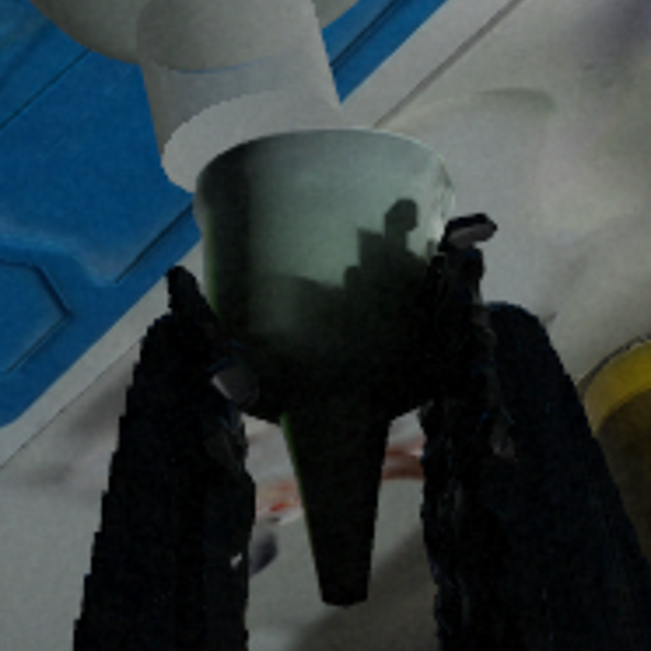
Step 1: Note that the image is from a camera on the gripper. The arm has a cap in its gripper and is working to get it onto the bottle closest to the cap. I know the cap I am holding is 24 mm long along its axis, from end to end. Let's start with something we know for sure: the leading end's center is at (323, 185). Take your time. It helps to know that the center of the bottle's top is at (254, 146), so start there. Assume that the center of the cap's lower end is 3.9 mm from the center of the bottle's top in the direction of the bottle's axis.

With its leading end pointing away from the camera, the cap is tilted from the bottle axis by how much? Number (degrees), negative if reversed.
-4.9
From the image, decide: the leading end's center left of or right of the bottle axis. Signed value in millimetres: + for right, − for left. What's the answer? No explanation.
3
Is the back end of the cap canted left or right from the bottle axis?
Left
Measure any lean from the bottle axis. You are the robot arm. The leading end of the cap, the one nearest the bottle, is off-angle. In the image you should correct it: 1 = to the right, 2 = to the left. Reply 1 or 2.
2
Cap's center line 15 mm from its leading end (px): (337, 436)
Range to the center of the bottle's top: 12.7 cm
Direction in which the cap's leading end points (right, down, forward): [-0.06, -0.89, 0.45]
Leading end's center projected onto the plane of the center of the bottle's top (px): (308, 129)
